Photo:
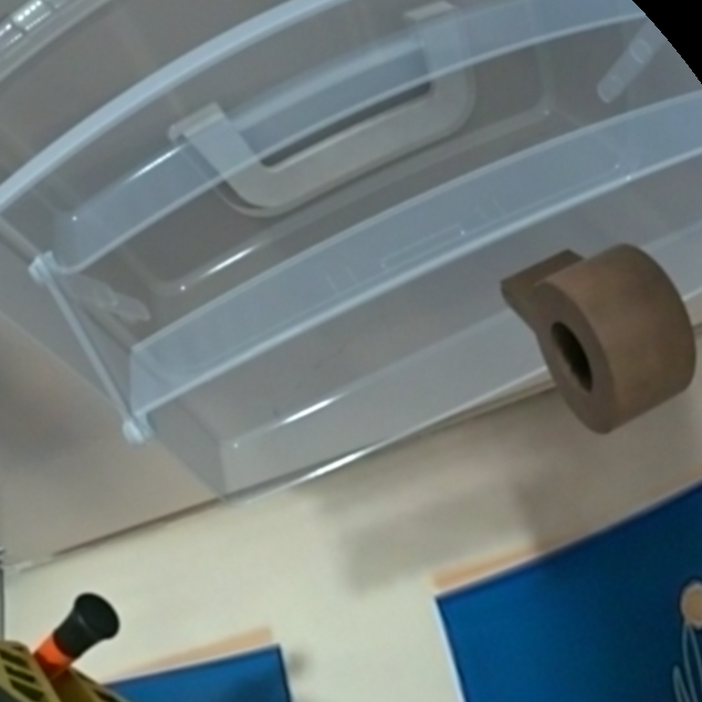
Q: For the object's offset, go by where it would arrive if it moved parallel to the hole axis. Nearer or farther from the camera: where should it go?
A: farther
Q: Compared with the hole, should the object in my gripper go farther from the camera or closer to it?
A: It should go farther from the camera.
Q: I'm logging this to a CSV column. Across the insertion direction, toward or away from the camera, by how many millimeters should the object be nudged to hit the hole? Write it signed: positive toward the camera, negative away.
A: -12
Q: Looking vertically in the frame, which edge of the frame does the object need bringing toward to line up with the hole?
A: The top edge
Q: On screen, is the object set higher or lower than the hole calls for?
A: lower
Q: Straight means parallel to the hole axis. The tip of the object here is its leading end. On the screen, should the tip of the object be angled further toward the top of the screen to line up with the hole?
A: No
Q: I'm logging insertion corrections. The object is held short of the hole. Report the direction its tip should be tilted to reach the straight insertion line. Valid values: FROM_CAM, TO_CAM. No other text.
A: FROM_CAM
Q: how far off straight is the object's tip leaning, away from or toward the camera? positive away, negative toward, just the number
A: -4.0°
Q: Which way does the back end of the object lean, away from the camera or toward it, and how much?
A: Away from the camera, 4.0 degrees.
